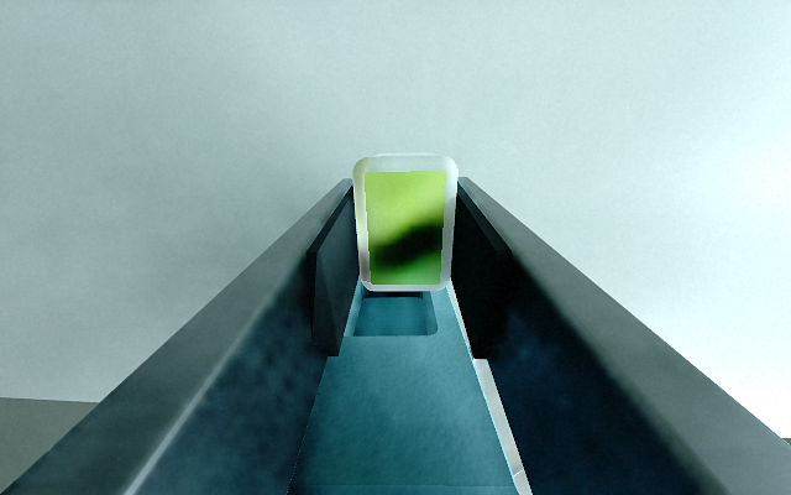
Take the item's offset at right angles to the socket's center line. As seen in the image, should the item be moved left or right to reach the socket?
Left

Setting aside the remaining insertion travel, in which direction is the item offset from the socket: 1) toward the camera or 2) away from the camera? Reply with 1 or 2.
2

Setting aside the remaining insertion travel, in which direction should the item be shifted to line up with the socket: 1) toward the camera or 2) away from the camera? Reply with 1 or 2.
1
